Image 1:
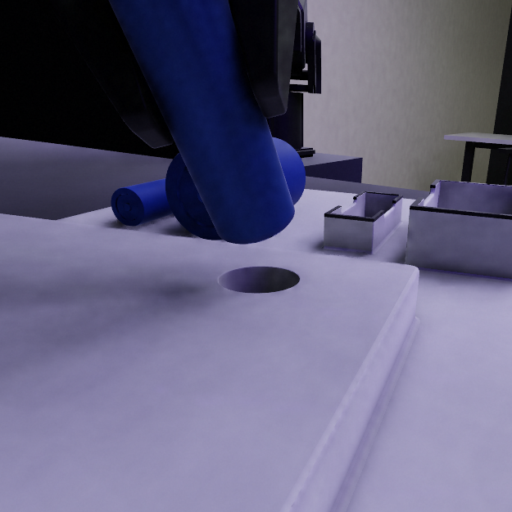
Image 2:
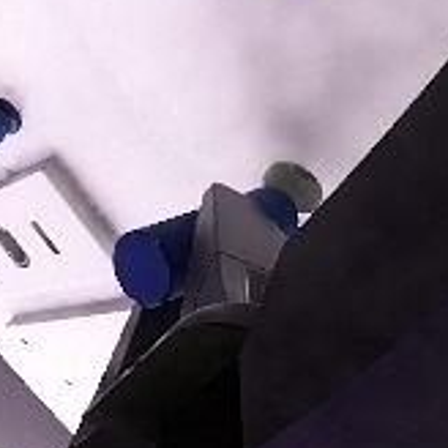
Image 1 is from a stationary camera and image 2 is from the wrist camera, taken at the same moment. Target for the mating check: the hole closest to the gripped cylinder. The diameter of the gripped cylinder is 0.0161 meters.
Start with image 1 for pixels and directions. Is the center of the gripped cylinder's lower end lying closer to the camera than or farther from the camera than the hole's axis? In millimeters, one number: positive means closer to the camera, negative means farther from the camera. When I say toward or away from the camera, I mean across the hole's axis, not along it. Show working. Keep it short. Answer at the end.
Image 1: leading end at (256, 220), hole at (259, 278)
Image 2: leading end at (272, 216), hole at (292, 188)
Let g be the gap along the axis, d the offset away from image 1's camera, and s the offset to the right in image 1
s ≈ -0.1 mm
In image 1 it looks 11.6 mm out along the axis: 0.94 g + 0.33 d = 11.6
In image 2 it looks -0.3 mm across the axis (right is positive): 1.0 d - 0.05 s = -0.3
Solving: g = 12.4 mm, d = -0.3 mm
Answer: +0.3
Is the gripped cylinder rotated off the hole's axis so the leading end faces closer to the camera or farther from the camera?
farther
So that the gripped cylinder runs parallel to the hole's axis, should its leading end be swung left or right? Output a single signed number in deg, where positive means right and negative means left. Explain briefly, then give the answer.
Leading end at (256, 220)
30 mm back along its center line: (196, 65)
If it were straight, that would be at (250, 53)
The difference has a component of 52.4 px left
At about 6.16 px/mm, that's 52.4 / 6.16 = 8.5 mm
Its rear end leans asin(8.5 / 30) = 16° that way, so its leading end points right
Answer: -16
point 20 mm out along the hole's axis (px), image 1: (255, 182)
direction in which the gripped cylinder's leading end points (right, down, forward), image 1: [0.17, 0.69, 0.71]
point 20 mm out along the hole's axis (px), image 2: (259, 237)
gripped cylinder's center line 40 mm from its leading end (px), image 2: (170, 258)
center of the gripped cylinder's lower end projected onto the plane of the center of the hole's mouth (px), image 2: (291, 187)
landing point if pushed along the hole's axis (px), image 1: (258, 278)
